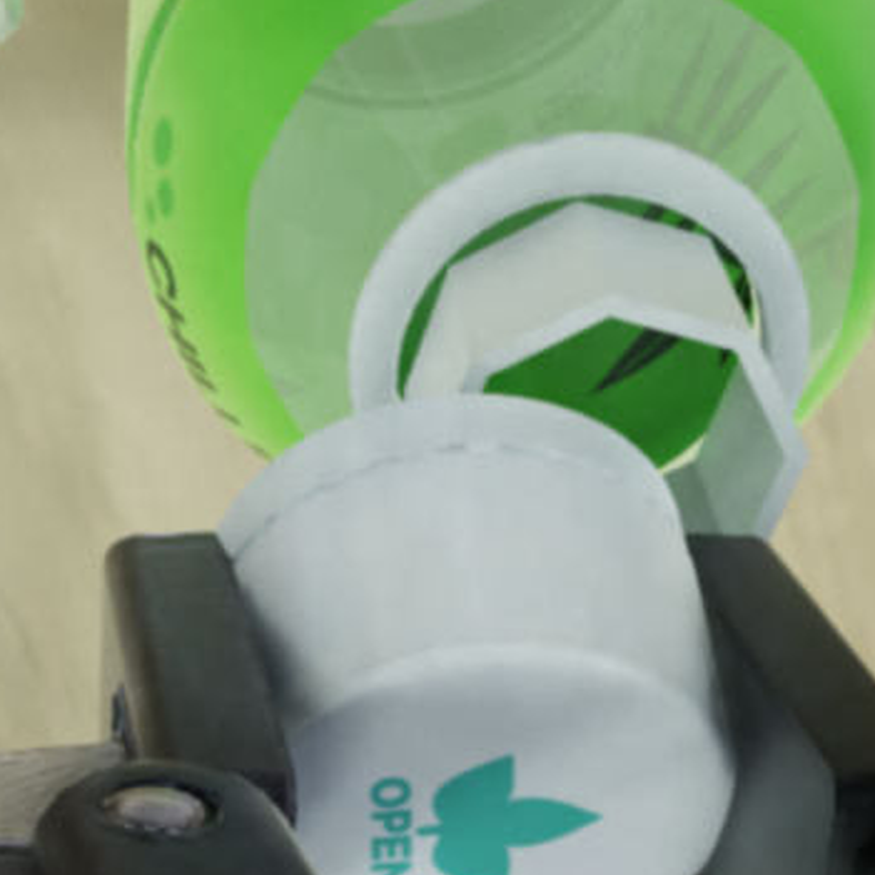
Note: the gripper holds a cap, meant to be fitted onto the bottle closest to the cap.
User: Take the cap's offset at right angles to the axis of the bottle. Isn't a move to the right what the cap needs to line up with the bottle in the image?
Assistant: Yes

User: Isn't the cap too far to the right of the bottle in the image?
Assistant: No

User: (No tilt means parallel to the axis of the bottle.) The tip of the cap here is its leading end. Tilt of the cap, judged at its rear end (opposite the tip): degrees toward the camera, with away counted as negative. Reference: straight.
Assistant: -18.9°

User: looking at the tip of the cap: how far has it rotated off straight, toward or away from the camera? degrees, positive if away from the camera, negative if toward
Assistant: -18.9°

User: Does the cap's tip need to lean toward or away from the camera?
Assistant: It needs to lean away from the camera.
